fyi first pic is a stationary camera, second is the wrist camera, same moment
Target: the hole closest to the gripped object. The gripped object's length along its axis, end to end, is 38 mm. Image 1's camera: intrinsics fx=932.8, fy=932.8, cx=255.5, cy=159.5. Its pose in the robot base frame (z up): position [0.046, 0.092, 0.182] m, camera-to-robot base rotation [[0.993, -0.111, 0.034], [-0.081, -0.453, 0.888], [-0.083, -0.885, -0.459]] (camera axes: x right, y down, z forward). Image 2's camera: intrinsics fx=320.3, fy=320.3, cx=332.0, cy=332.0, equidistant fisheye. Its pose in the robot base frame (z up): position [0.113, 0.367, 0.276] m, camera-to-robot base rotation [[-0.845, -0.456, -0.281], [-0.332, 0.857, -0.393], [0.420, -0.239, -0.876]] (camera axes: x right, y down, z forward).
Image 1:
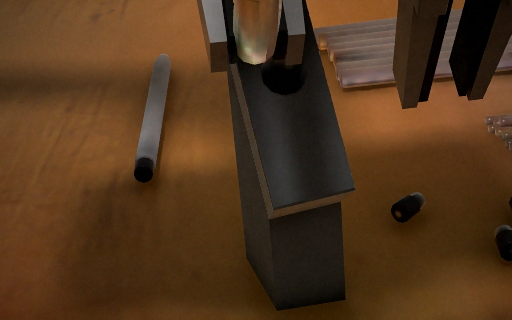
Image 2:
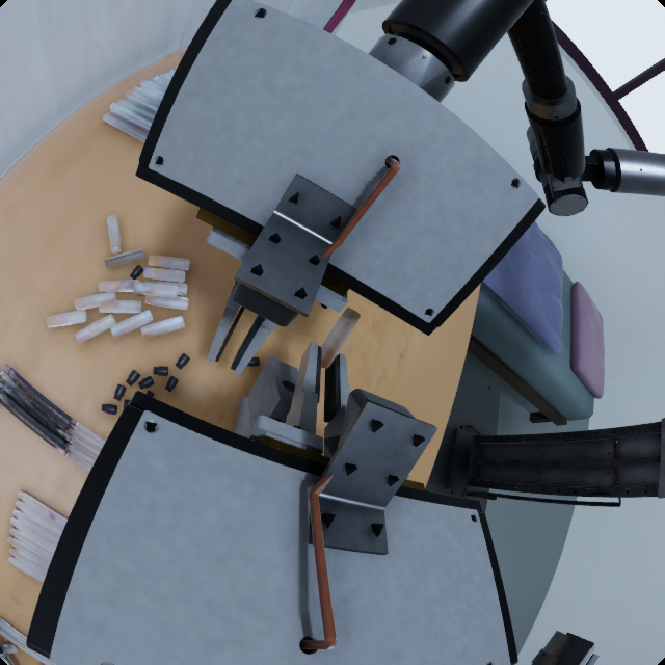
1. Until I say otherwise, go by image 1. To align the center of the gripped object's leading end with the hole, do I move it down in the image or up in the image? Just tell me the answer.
down
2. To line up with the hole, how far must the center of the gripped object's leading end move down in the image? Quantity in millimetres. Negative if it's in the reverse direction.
1
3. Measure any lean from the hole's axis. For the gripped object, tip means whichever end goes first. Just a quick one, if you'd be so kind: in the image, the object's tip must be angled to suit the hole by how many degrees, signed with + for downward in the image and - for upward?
-7.2°
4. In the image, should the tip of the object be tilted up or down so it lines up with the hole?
up
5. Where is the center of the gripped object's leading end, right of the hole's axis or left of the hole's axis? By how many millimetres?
8 mm left
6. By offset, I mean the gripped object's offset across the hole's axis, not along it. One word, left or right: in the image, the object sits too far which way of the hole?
left
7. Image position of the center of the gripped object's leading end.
(254, 46)
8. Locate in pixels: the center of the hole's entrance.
(284, 71)
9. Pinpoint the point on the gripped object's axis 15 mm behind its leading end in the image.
(256, 22)
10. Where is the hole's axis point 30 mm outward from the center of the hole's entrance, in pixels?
(290, 44)
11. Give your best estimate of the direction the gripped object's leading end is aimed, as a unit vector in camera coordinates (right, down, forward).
[-0.03, 0.25, 0.97]
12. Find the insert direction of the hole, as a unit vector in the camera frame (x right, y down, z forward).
[-0.02, 0.13, 0.99]
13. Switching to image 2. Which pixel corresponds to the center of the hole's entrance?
(290, 386)
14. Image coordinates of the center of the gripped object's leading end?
(320, 364)
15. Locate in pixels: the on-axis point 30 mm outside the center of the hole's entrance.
(314, 346)
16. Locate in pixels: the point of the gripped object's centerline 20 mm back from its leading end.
(337, 337)
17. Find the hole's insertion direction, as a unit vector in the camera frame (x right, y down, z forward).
[-0.51, 0.84, 0.17]
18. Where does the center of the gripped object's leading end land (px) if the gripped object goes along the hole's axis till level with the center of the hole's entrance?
(302, 393)
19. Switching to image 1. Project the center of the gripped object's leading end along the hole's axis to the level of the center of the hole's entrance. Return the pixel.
(253, 66)
